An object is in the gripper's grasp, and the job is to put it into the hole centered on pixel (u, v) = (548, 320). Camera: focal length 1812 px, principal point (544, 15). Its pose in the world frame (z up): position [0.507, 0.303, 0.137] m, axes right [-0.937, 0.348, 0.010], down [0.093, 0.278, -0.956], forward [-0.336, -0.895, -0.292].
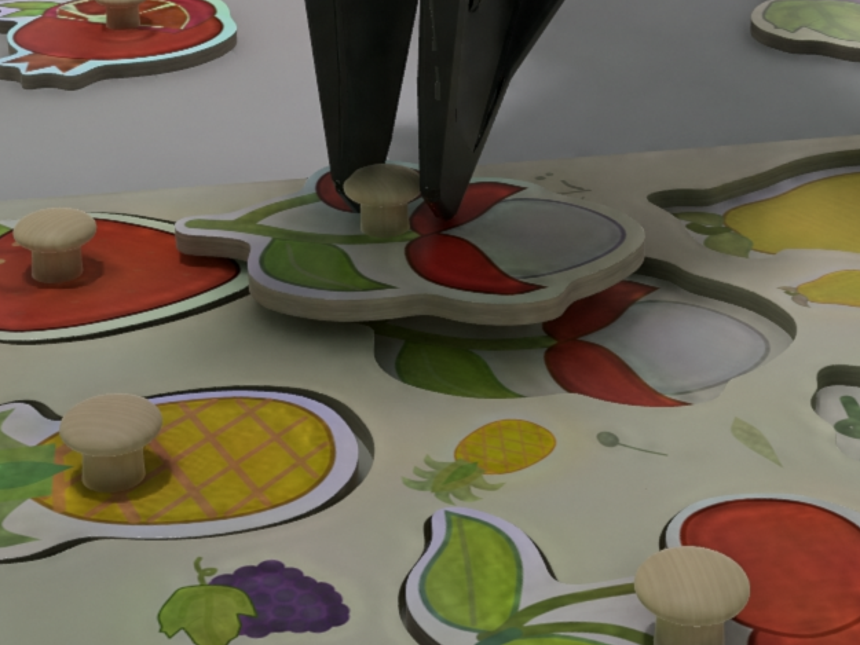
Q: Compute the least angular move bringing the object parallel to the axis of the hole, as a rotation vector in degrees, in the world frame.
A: [0, -1, 0]
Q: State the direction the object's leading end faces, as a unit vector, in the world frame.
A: [-0.01, 0.00, -1.00]
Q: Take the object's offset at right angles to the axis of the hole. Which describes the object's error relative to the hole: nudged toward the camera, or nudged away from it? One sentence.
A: It's nudged away from the camera.
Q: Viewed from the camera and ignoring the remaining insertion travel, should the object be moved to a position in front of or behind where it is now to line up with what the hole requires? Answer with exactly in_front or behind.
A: in_front
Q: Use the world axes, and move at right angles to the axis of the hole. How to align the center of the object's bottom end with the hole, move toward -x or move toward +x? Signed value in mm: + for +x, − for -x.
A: -16.0
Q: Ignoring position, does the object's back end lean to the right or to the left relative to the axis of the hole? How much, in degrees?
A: left, 0.8 deg
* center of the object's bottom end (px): (410, 252)
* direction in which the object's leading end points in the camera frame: [0.00, 0.95, 0.30]
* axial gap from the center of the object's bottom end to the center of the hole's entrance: 4.3 mm
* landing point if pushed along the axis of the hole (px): (410, 275)
